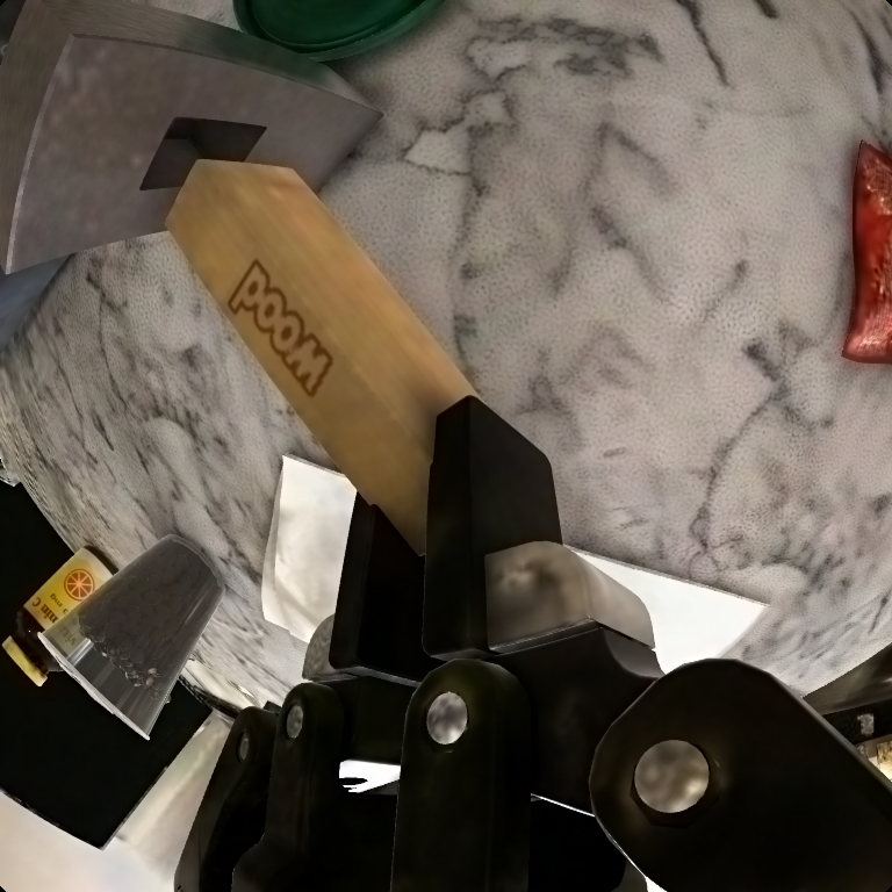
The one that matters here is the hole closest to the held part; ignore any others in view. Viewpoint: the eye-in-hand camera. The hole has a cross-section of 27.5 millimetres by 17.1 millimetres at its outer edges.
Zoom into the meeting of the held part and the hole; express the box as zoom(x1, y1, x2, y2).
zoom(20, 40, 490, 510)
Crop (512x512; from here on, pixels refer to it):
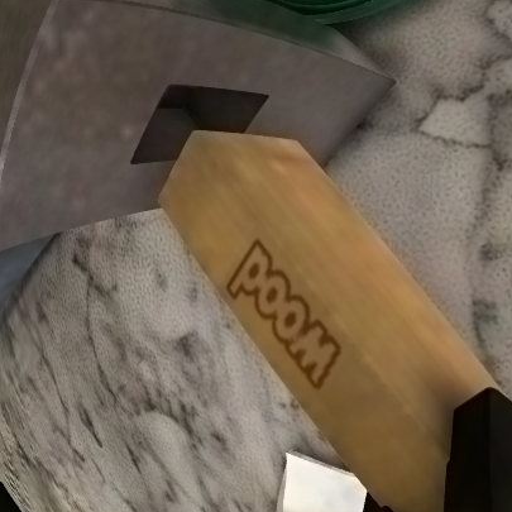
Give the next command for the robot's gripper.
Swing the held part's tail end 3.6° right and 5.4° away from the camera, pivoting on its leading end. Move the held part 1 mm right and 2 mm away from the camera. Then slide it straight in.
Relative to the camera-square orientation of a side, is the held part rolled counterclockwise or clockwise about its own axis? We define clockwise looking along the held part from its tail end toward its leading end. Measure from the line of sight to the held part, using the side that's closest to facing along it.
counterclockwise
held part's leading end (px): [229, 165]
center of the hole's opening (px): [202, 125]
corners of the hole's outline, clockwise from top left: [168, 83], [270, 95], [228, 157], [129, 164]
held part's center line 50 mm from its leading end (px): [396, 380]
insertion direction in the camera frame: [-0.66, -0.73, -0.20]
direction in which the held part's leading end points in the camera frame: [-0.61, -0.78, -0.11]
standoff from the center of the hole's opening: 14 mm
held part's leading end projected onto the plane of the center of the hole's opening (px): [191, 124]
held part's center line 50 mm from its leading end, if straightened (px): [412, 368]
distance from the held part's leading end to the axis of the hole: 3 mm
